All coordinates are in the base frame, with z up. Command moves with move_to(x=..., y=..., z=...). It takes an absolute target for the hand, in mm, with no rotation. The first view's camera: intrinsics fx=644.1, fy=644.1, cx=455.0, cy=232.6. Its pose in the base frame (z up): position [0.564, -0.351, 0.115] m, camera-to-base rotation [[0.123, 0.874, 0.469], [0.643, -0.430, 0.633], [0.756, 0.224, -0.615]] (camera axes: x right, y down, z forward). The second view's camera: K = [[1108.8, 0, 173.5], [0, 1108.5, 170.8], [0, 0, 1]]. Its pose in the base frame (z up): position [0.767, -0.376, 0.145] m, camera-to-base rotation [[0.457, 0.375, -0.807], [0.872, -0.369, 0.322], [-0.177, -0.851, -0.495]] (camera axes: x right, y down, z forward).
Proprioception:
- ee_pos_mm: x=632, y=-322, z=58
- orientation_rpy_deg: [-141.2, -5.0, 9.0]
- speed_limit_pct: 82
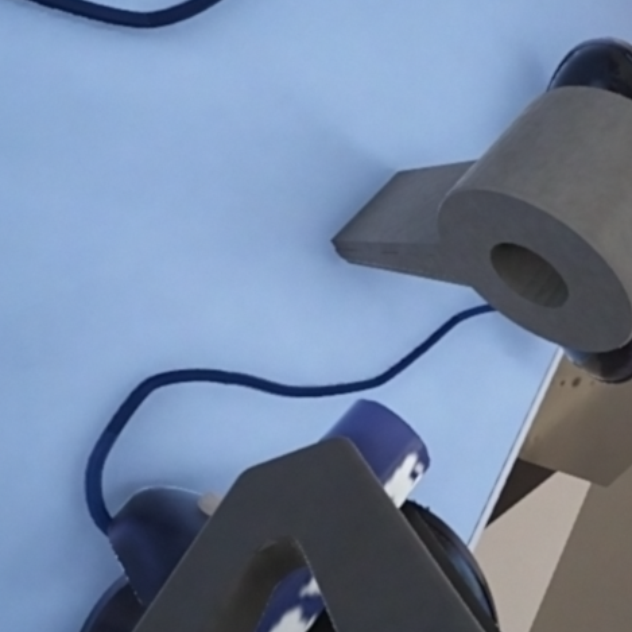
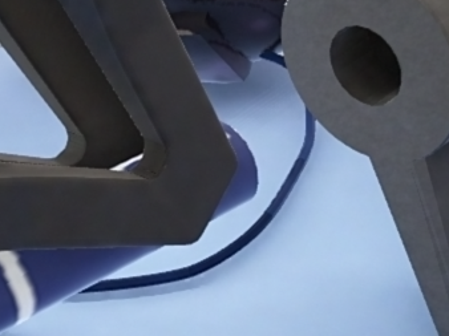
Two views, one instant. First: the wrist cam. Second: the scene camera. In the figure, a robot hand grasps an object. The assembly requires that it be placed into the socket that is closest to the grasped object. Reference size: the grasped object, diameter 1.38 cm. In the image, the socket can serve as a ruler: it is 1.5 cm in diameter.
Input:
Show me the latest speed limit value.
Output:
82%
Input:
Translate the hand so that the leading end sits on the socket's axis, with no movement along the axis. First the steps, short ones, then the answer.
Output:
Now at x=632, y=-322, z=58
Move by x=1, y=0, z=2
x: 632 + 1 = 633
y: -322 + 0 = -322
z: 58 + 2 = 60
Answer: move_to(x=633, y=-322, z=60)
